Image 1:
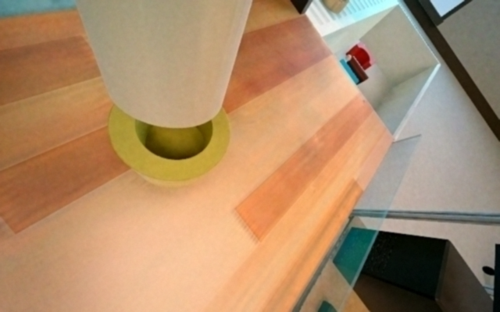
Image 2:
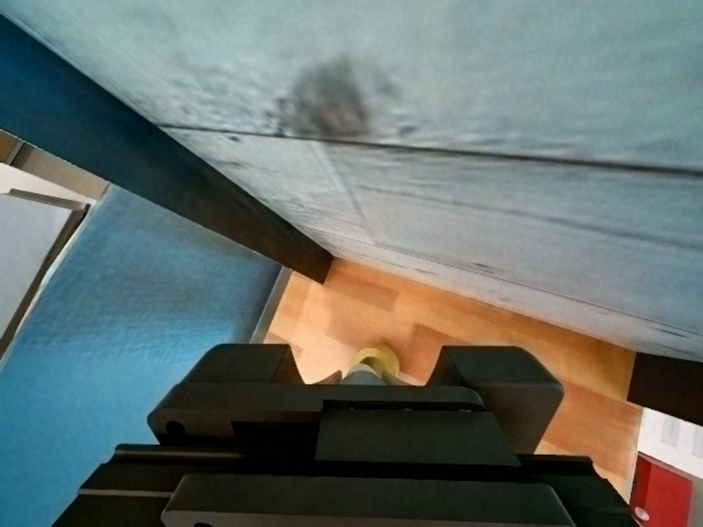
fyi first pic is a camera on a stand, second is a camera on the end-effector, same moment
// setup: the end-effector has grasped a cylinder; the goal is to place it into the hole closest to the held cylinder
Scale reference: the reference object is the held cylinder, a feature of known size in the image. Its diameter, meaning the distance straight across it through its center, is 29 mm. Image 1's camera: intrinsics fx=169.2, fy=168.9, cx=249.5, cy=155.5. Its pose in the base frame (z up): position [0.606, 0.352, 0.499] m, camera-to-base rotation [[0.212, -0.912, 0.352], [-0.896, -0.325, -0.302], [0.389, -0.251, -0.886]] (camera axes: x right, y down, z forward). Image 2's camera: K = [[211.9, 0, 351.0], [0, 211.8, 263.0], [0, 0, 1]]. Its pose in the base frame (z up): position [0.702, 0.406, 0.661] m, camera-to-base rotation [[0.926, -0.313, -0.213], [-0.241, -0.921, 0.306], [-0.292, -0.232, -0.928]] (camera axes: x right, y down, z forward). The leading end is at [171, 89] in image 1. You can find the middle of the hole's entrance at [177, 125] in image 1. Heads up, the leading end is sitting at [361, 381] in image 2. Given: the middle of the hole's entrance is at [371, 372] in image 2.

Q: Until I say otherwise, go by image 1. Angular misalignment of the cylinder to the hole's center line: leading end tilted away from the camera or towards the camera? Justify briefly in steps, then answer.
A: If it were straight, the cylinder would be seen about 34° from end-on
It's seen about 52° from end-on
Its back end leans 52 - 34 = 18° away from the camera, so its leading end points towards the camera
Final answer: towards

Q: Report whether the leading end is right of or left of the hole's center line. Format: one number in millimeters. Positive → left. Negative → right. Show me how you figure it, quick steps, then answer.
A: Leading end at [171, 89], hole at [177, 125]
Gap along the axis ≈ 30.6 mm
Pushed straight in, it lands at [173, 130]
Its miss has a component of 3.9 px left
Scale that way ≈ 2.44 px/mm
Offset = 3.9 / 2.44 = 1.6 mm
Final answer: 1.6

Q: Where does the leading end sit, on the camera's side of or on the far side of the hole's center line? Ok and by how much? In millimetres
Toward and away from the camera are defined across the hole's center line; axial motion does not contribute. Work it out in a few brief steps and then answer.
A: Image 1: leading end at [171, 89], hole at [177, 125]
Image 2: leading end at [361, 381], hole at [371, 372]
Let g be the gap along the axis, d the offset away from image 1's camera, and s the offset to the right in image 1
s ≈ -1.6 mm
In image 1 it looks 9.9 mm out along the axis: 0.41 g + 0.91 d + 0.02 s = 9.9
In image 2 it looks 11.5 mm out along the axis: 0.31 g - 0.92 d + 0.23 s = 11.5
Solving: g = 30.2 mm, d = -2.7 mm
Final answer: 2.7 mm to the camera's side
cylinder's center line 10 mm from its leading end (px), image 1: [171, 54]
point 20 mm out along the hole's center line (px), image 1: [177, 101]
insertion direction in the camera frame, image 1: [-0.39, 0.25, 0.89]
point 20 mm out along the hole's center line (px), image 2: [367, 378]
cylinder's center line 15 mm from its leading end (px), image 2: [361, 383]
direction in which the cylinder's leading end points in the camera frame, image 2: [0.04, 0.39, 0.92]
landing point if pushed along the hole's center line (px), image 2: [368, 372]

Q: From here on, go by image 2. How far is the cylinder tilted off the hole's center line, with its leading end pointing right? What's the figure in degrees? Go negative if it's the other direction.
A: -15

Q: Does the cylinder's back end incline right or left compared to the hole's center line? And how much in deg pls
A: 15° right
